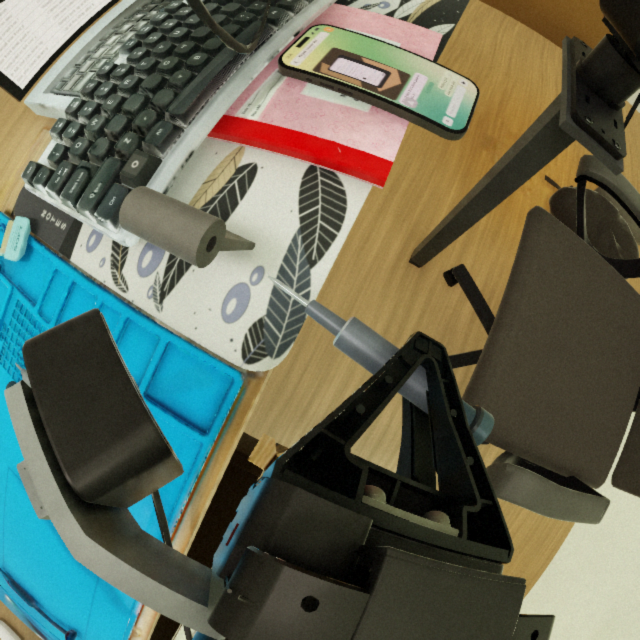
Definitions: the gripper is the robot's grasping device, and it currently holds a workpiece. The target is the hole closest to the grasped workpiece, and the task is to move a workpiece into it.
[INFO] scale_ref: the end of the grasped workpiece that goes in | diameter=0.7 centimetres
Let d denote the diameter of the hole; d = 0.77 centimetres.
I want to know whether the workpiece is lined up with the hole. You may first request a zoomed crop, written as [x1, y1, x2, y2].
[170, 170, 390, 390]
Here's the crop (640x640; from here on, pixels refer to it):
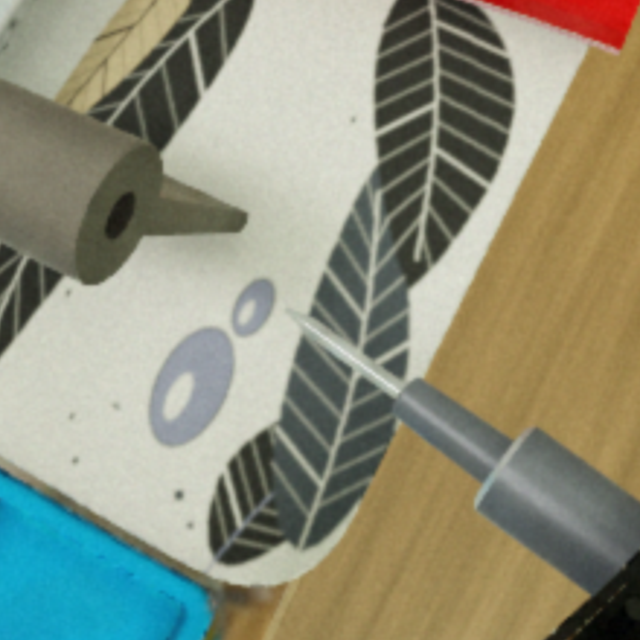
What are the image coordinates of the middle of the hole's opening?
(120, 215)
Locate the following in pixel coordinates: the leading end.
(286, 309)
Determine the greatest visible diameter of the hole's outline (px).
52
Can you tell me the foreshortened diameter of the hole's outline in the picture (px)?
21
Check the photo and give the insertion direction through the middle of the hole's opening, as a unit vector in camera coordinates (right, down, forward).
[-0.89, -0.45, 0.03]
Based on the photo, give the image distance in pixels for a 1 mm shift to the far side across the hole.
2.8
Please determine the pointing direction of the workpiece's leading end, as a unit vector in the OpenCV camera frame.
[-0.80, -0.58, 0.13]
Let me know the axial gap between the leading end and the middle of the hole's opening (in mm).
30.2
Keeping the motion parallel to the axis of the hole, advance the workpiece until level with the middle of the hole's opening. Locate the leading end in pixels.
(106, 221)
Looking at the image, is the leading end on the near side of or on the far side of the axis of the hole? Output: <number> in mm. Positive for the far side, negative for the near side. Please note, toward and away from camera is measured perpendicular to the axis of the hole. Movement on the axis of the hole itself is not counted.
-3.5
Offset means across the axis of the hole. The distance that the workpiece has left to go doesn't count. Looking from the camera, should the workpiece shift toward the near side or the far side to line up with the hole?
Far side
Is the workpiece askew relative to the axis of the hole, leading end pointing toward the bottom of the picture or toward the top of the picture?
up
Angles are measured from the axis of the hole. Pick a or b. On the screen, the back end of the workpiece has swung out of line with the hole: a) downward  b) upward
a
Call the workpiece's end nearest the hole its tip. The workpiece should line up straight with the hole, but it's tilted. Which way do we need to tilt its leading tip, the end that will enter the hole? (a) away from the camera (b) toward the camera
b
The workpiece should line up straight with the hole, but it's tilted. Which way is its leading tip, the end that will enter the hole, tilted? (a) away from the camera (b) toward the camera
a
